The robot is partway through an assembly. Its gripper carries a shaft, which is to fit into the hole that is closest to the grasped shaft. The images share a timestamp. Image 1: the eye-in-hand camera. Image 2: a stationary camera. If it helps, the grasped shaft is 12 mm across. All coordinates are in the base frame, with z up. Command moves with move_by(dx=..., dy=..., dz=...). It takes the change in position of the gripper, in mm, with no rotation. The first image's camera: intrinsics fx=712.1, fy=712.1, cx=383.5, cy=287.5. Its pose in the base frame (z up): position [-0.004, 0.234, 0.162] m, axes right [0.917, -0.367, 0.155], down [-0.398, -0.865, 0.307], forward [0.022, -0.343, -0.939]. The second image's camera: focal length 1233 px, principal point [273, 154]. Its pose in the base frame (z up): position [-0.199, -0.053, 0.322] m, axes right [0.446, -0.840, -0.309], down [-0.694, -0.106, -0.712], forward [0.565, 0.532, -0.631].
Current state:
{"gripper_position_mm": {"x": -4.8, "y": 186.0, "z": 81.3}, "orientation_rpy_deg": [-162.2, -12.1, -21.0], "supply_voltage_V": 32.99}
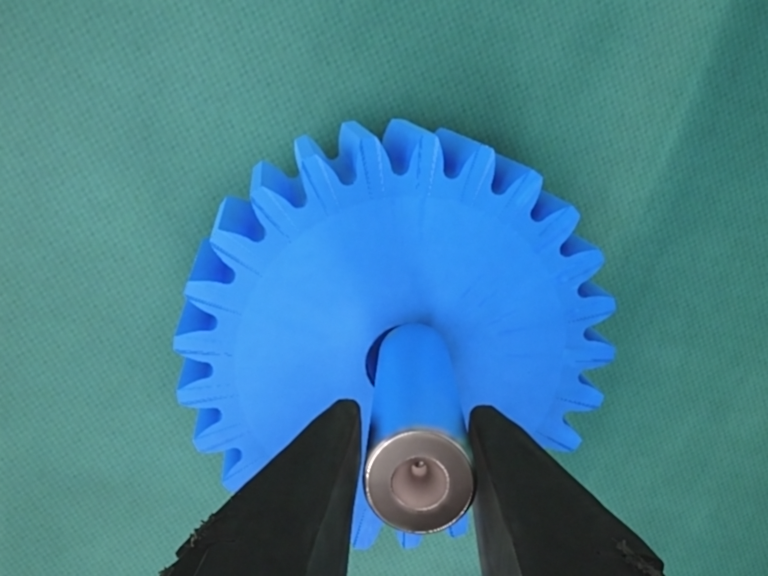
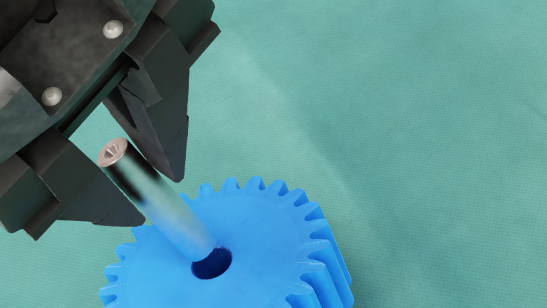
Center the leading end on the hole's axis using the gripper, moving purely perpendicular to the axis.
move_by(dx=-1.6, dy=-2.8, dz=0.0)
